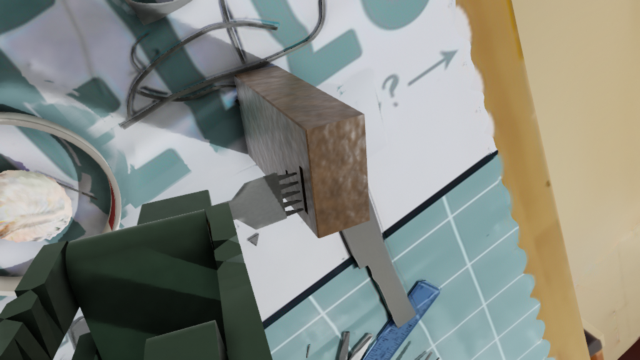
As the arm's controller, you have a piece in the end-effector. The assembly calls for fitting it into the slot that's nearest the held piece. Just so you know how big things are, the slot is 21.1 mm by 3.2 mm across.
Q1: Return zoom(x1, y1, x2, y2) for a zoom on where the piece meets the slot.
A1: zoom(210, 100, 350, 240)
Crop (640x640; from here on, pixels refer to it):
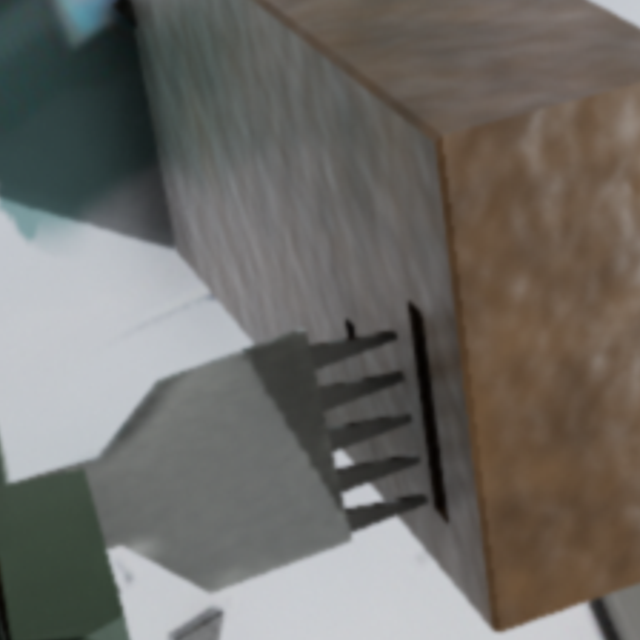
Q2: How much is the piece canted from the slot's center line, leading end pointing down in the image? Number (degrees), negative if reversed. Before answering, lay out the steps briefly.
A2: Leading end at (413, 415)
20 mm back along its center line: (196, 481)
If it were straight, that would be at (196, 483)
The difference has a component of 2.0 px up in the image
At about 11.87 px/mm, that's 2.0 / 11.87 = 0.2 mm
Its rear end leans asin(0.2 / 20) = 1° that way, so its leading end points down in the image
Final answer: 1
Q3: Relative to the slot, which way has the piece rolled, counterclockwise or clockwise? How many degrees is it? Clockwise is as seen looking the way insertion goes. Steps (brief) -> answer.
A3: Across its leading end, its midline runs from (393, 329) to (432, 500)
Matched to the slot, that would run from (404, 336) to (422, 491)
So it's rolled about 18° counterclockwise
Final answer: 18° counterclockwise
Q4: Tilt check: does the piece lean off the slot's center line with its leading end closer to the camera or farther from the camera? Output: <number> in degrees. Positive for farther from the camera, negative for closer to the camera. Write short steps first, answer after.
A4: Leading end at (413, 415)
20 mm back along its center line: (196, 481)
If it were straight, that would be at (196, 483)
The difference has a component of 0.7 px closer to the camera
At about 2.16 px/mm, that's 0.7 / 2.16 = 0.3 mm
Its rear end leans asin(0.3 / 20) = 1° that way, so its leading end points farther from the camera
Final answer: 1
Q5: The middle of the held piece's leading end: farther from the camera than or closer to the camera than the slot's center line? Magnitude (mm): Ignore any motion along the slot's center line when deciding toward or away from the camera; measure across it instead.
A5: 3.1 mm farther
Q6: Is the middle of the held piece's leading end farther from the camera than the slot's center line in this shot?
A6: yes
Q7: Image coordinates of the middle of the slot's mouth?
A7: (428, 414)
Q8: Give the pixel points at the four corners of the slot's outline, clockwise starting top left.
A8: (407, 298), (422, 312), (449, 525), (434, 508)
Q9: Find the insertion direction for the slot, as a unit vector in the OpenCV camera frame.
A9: [0.90, -0.28, 0.33]
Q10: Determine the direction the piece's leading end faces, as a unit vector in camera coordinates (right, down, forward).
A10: [0.90, -0.27, 0.35]
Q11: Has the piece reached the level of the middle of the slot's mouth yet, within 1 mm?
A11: yes
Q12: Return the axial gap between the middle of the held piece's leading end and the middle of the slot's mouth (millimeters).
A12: 0.5
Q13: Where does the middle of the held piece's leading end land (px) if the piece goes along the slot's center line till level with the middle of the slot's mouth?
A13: (417, 414)
